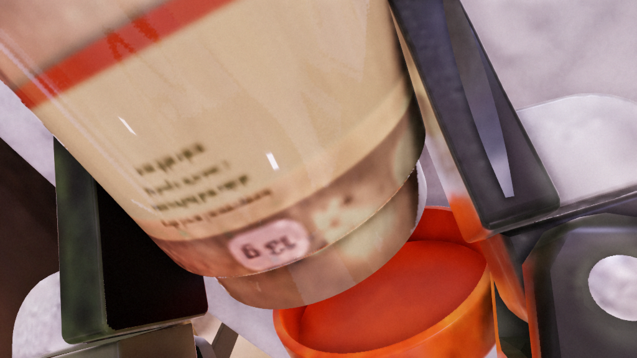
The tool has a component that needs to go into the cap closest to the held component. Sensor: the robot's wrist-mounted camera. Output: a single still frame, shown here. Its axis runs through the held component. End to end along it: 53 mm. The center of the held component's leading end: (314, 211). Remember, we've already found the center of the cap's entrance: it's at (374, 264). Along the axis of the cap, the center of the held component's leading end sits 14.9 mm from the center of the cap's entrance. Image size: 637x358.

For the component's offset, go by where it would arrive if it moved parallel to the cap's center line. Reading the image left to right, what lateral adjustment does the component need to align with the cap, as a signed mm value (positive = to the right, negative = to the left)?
+5.7 mm

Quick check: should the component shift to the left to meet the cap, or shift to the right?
It should shift to the right.

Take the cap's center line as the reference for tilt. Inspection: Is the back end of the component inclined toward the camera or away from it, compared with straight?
The back end is inclined 13° toward the camera.

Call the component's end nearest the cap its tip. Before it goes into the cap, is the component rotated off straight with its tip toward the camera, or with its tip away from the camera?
It's rotated with its tip away from the camera.

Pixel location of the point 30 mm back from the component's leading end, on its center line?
(224, 53)

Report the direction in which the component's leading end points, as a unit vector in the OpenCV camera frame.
[0.41, 0.77, 0.50]

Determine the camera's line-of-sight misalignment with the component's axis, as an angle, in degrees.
56 degrees

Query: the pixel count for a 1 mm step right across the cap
5.3

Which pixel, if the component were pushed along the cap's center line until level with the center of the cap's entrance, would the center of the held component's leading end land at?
(346, 277)
